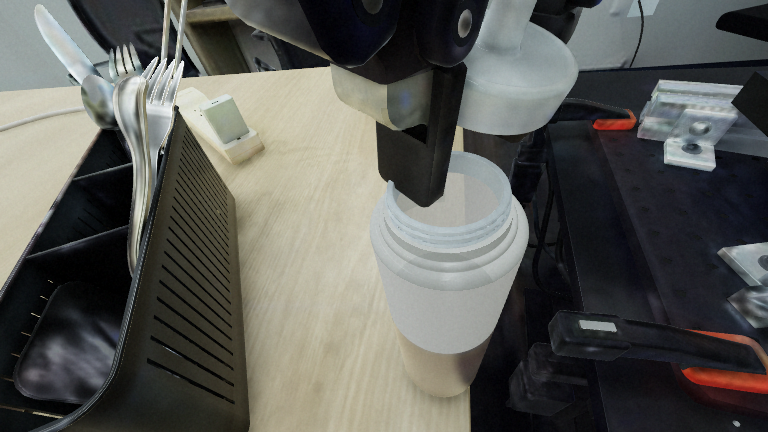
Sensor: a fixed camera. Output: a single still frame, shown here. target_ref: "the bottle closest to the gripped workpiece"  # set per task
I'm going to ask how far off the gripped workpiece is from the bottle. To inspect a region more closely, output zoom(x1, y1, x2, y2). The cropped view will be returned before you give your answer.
zoom(290, 0, 670, 380)
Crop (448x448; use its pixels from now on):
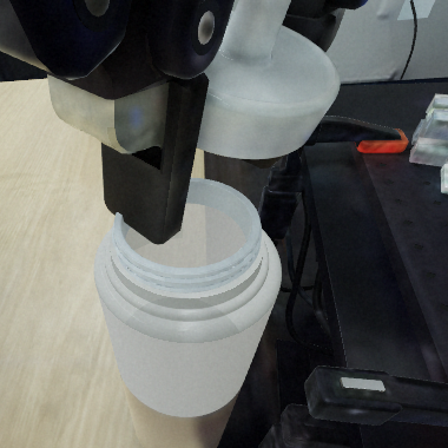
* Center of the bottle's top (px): (184, 218)
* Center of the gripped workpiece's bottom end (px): (224, 100)
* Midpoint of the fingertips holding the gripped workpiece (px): (198, 189)
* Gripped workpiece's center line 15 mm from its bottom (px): (254, 27)
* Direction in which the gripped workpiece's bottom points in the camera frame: [-0.10, 0.55, 0.83]
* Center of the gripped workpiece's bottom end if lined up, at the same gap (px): (186, 144)
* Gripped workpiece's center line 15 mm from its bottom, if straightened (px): (232, 22)

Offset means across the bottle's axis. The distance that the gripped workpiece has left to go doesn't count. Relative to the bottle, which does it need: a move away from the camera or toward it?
toward

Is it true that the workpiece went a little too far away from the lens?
Yes

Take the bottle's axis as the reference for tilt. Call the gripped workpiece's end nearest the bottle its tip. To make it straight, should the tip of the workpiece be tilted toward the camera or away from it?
The tip should be tilted 7° toward the camera.

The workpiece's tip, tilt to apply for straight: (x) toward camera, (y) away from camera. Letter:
x

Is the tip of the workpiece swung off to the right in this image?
No.
